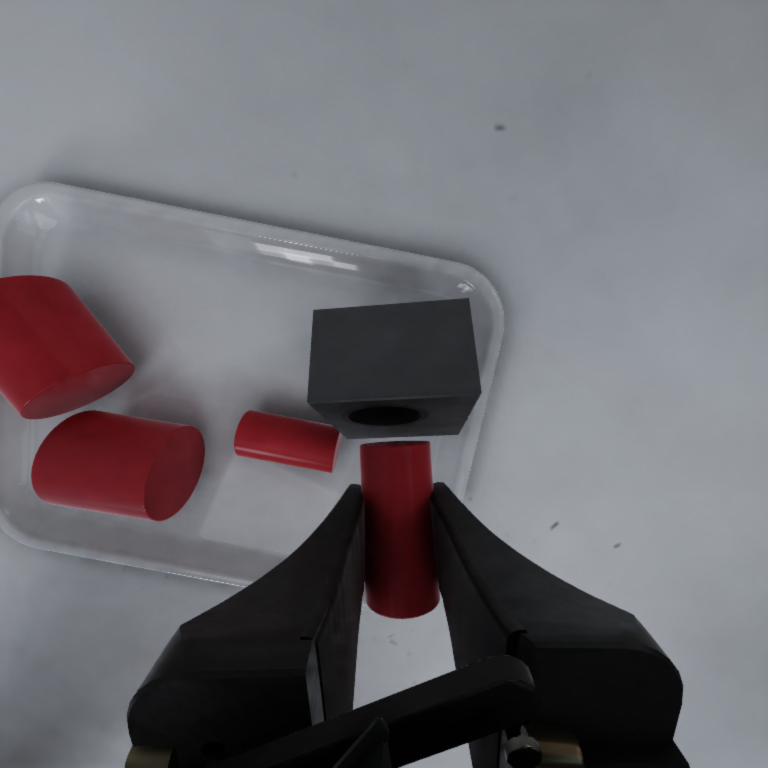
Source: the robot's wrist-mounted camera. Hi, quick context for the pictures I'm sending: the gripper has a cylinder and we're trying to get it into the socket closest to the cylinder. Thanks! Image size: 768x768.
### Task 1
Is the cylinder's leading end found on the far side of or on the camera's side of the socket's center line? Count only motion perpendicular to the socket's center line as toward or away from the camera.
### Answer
far side
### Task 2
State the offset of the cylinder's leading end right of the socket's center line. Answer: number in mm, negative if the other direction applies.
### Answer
3
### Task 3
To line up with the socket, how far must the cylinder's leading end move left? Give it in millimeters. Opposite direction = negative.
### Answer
3
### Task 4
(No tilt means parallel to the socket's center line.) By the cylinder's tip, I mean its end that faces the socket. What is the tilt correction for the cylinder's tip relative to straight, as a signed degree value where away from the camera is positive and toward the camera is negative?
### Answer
+14°
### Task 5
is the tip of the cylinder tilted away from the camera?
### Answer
no
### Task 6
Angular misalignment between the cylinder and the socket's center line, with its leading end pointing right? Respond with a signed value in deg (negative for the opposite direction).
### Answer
-1
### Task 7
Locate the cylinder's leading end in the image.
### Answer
(394, 443)
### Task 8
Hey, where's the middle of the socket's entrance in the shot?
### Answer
(385, 417)
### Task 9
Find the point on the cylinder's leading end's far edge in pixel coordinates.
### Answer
(394, 441)
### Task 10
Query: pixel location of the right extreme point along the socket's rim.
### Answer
(421, 416)
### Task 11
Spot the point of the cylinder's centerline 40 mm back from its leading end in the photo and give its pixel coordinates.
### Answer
(401, 567)
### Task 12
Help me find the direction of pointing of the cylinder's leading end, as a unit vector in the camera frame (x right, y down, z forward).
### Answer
[-0.05, -0.99, 0.12]
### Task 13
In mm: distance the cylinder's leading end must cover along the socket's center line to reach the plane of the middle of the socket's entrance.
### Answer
8 mm
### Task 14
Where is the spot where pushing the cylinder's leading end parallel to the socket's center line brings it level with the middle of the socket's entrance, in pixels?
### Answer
(394, 418)
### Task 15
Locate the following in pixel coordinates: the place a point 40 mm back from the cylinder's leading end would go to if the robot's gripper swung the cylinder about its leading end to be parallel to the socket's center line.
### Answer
(399, 578)
